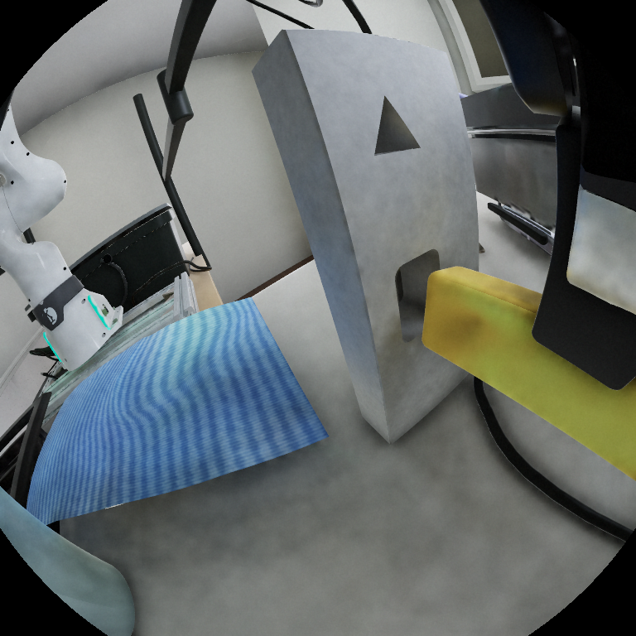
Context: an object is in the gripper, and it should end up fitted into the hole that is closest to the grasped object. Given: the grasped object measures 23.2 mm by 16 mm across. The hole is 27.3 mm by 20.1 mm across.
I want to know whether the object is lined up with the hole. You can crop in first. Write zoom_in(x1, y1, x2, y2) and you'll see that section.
zoom_in(240, 120, 610, 490)
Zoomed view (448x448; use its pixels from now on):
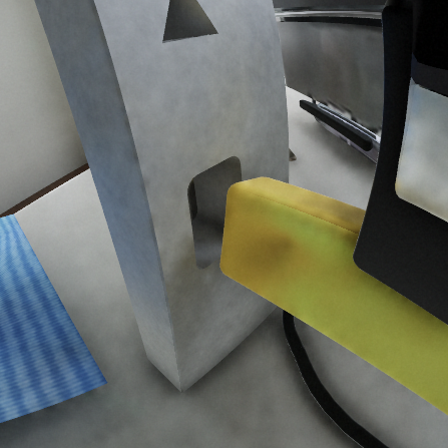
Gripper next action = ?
Turn the object 14° anticlockwise, as seen from its back end. Then guide it straight in.
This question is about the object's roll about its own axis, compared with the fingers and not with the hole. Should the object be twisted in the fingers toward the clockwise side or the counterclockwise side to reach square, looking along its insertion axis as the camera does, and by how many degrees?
the counterclockwise side, 32 degrees
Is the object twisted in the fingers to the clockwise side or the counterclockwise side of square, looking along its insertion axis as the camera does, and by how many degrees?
the clockwise side, 32 degrees
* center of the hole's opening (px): (219, 214)
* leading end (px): (239, 222)
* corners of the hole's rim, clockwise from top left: (185, 181), (239, 151), (243, 238), (197, 274)
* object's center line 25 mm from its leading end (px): (329, 263)
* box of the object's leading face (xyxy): [214, 173, 260, 272]
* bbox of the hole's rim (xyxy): [185, 151, 243, 274]
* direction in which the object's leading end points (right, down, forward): [-0.48, -0.35, 0.80]
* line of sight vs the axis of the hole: 55°
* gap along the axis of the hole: 6.3 mm
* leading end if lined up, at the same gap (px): (238, 222)
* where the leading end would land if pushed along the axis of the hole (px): (220, 214)
